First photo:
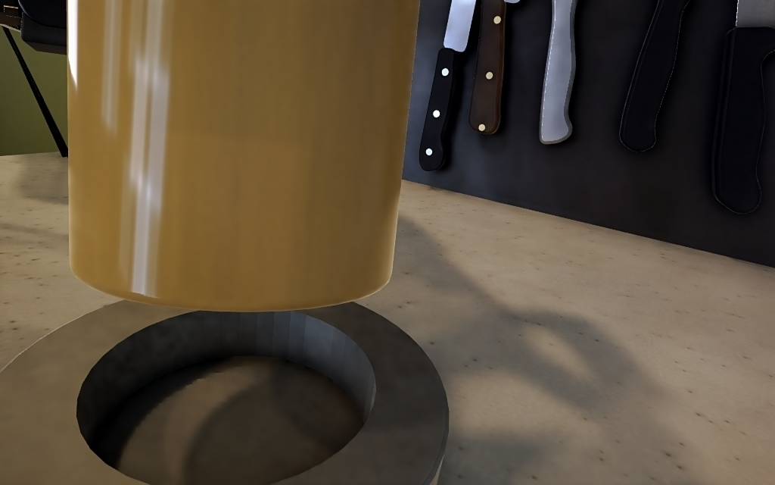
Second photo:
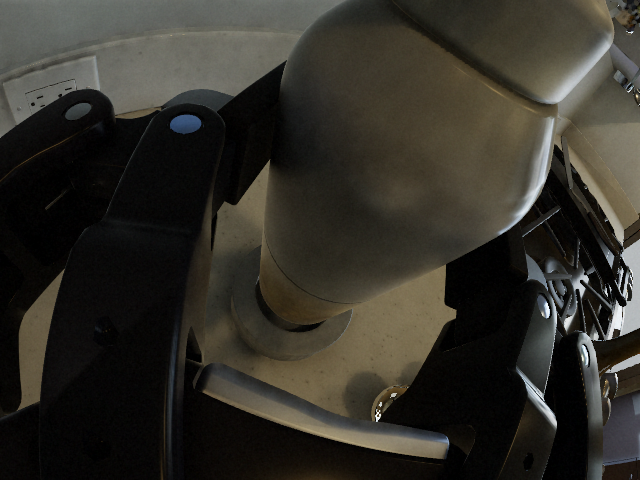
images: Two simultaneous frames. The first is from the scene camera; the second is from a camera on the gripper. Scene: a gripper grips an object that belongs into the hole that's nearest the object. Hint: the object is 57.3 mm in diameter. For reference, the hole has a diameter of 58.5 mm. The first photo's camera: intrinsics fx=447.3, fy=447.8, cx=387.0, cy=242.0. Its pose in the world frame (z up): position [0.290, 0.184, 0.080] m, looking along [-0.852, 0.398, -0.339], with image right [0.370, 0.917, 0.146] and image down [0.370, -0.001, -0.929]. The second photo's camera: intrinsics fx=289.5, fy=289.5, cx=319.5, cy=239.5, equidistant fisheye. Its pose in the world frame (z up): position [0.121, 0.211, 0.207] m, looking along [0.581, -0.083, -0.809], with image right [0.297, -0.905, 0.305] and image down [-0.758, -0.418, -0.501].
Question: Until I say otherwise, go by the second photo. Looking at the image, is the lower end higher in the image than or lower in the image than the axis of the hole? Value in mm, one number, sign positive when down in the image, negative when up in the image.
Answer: +0.6
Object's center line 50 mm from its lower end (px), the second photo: [321, 256]
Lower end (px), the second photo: [304, 280]
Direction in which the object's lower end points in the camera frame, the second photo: [-0.21, 0.36, 0.91]
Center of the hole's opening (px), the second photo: [295, 292]
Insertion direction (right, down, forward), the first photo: [-0.15, 0.93, 0.34]
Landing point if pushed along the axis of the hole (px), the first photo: [242, 371]

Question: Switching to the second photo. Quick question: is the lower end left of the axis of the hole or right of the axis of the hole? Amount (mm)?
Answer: Left, 0.5 mm
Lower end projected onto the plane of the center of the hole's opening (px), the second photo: [295, 293]
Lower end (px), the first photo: [247, 267]

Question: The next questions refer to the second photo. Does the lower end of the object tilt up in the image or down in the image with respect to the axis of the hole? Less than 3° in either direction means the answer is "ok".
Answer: Up

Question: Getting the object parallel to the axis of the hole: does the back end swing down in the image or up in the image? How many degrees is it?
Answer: Up, 10°
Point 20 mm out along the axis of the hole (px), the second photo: [303, 282]
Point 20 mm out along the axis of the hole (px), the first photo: [244, 290]
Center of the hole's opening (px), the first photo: [241, 373]
